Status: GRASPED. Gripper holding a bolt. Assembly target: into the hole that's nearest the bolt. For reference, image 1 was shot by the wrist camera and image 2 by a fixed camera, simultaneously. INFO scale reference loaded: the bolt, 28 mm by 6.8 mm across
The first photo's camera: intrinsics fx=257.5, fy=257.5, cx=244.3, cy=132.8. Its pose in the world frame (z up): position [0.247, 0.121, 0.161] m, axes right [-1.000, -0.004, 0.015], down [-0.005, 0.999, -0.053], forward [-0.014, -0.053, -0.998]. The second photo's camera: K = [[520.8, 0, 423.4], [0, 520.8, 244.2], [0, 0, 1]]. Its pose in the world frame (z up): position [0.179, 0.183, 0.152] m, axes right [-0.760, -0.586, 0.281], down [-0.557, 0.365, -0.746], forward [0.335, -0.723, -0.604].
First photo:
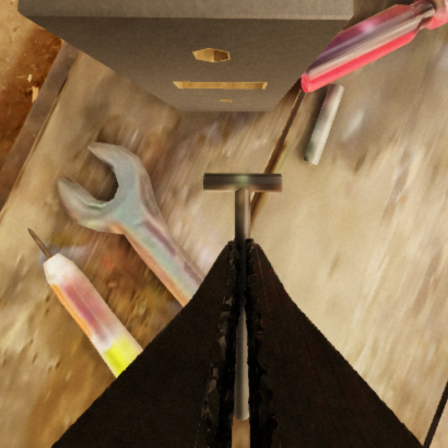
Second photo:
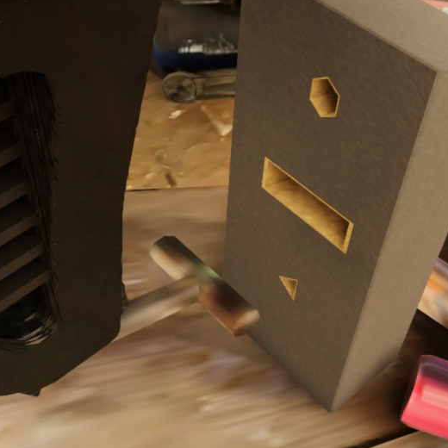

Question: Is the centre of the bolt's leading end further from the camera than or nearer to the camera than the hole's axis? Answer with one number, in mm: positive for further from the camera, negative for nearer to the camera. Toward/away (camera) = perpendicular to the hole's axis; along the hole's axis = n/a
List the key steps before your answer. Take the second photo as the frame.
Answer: The second photo: leading end at (217, 278), hole at (304, 204)
The first photo: leading end at (242, 173), hole at (221, 85)
Let g be the gap along the axis, d the offset away from the second photo's camera, and s the offset downward in the second photo
s ≈ 7.6 mm
In the second photo it looks 23.3 mm out along the axis: 0.8 g + 0.6 d - 0.02 s = 23.3
In the first photo it looks 8.2 mm across the axis (right is positive): -0.58 d + 0.81 s = 8.2
Solving: g = 32.0 mm, d = -3.5 mm
Final answer: -3.5
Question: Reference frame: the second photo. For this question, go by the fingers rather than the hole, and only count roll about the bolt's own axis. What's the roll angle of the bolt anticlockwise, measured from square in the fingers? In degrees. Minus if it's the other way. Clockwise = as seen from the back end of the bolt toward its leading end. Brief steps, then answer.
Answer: Across its leading end, its midline runs from (178, 242) to (260, 316)
Square in the fingers, that would run from (178, 242) to (260, 316)
So it's rolled about 0°
Final answer: 0
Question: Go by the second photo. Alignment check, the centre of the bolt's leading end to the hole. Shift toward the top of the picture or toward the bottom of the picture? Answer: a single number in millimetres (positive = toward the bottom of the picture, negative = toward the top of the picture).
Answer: -7.6
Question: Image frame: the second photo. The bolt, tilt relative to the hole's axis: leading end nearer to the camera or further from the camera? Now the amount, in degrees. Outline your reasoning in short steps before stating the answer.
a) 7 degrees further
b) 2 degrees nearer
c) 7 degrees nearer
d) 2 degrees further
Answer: Leading end at (217, 278)
10 mm back along its center line: (174, 297)
If it were straight, that would be at (174, 298)
The difference has a component of 0.6 px nearer to the camera
At about 2.01 px/mm, that's 0.6 / 2.01 = 0.3 mm
Its back end leans asin(0.3 / 10) = 2° that way, so its leading end points further from the camera
Final answer: d
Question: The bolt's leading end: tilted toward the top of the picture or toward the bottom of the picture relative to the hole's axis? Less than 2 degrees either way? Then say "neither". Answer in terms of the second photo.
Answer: neither
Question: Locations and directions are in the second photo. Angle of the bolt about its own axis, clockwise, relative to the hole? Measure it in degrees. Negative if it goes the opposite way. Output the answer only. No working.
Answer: -1
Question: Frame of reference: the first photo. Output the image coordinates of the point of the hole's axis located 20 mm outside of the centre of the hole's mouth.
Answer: (220, 140)
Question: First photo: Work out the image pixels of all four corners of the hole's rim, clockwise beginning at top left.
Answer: (176, 81), (263, 82), (261, 88), (182, 88)
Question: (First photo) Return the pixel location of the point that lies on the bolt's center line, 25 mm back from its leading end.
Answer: (242, 243)
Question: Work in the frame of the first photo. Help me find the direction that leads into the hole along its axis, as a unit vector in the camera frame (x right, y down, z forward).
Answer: [0.00, -1.00, 0.05]
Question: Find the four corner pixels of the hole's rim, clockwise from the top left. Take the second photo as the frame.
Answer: (268, 160), (349, 222), (342, 249), (264, 188)
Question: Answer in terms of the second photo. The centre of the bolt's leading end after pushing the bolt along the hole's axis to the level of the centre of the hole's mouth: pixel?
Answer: (324, 227)
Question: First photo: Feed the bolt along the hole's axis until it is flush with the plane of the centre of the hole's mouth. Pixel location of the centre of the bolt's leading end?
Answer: (243, 87)
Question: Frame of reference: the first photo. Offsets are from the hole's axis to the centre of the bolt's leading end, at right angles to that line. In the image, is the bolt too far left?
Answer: No
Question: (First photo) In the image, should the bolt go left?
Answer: Yes
